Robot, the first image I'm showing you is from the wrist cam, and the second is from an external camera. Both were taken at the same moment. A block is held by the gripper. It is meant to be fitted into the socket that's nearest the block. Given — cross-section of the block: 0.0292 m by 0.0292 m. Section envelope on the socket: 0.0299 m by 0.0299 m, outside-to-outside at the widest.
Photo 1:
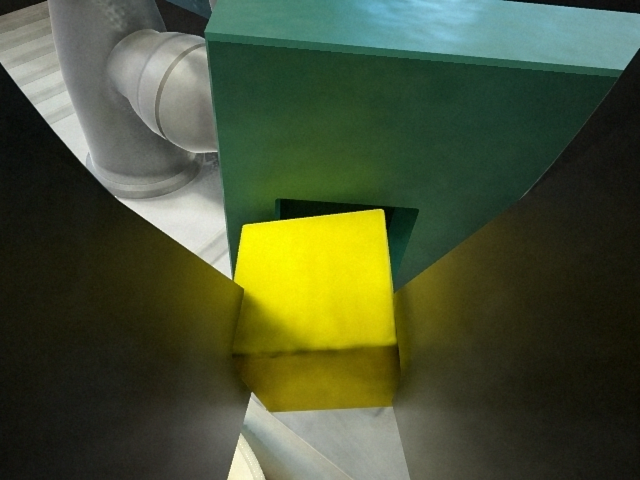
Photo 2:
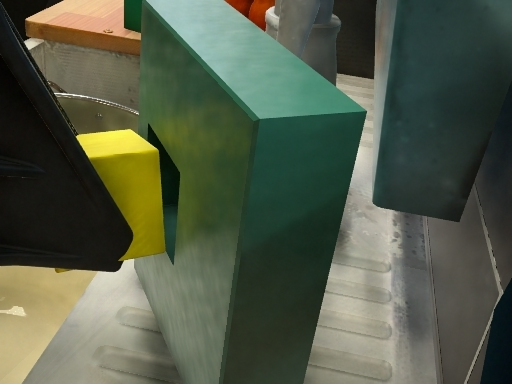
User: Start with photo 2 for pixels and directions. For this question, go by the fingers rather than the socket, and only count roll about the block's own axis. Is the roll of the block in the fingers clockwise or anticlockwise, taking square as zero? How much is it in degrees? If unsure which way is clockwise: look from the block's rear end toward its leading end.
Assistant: anticlockwise, 10 degrees
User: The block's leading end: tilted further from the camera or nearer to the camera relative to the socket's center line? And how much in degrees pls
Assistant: nearer, 1 degree
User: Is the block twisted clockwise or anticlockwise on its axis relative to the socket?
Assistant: anticlockwise
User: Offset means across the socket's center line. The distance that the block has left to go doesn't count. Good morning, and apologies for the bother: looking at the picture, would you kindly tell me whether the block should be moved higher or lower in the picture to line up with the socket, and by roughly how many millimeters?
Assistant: Lower, by 2 mm
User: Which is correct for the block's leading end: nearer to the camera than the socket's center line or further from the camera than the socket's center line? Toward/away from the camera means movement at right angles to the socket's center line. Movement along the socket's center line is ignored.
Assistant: further
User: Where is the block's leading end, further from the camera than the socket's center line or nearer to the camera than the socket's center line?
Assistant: further
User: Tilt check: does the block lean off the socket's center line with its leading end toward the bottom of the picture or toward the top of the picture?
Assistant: up
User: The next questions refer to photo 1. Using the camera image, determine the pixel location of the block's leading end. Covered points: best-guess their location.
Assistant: (324, 258)
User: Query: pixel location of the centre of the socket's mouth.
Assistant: (339, 249)
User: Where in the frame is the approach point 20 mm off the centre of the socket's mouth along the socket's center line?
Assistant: (340, 326)
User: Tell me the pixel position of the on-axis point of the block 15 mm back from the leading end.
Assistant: (323, 316)
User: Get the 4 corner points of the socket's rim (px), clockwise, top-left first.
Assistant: (275, 198), (420, 208), (391, 290), (274, 283)
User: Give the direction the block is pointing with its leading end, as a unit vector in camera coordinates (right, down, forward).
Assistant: [0.01, -0.78, 0.63]
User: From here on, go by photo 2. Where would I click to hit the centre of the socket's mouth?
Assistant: (160, 192)
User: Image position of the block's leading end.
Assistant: (148, 188)
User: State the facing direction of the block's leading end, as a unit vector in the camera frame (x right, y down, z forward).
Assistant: [0.91, -0.14, 0.40]
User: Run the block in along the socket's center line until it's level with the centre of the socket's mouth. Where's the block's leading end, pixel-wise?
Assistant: (157, 187)
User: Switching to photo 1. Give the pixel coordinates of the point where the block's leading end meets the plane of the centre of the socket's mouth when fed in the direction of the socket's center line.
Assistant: (324, 249)
